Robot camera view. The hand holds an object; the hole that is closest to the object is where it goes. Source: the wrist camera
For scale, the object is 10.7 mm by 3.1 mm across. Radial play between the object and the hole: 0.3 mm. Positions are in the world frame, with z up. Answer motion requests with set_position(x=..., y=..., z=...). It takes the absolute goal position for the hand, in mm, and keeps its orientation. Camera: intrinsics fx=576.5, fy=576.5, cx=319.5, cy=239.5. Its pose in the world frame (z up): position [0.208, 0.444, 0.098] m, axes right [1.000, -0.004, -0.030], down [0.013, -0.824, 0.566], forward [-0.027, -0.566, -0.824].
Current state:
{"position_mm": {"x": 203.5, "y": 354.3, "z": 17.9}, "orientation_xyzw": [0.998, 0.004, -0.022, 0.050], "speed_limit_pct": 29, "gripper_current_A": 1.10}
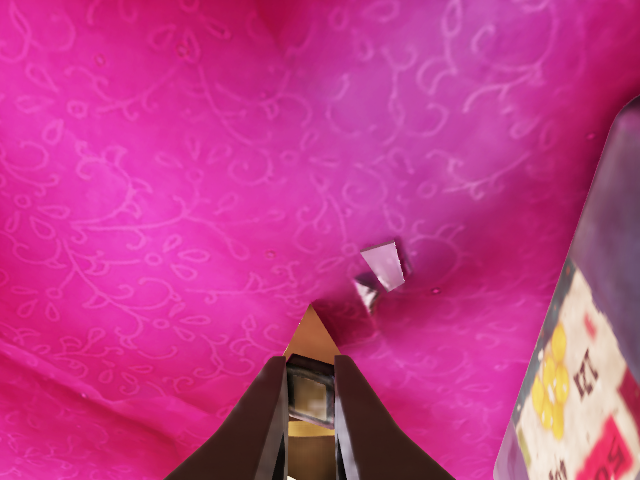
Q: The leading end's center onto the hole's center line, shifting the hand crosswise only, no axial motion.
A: set_position(x=203.8, y=354.3, z=18.6)
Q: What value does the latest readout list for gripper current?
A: 1.10 A
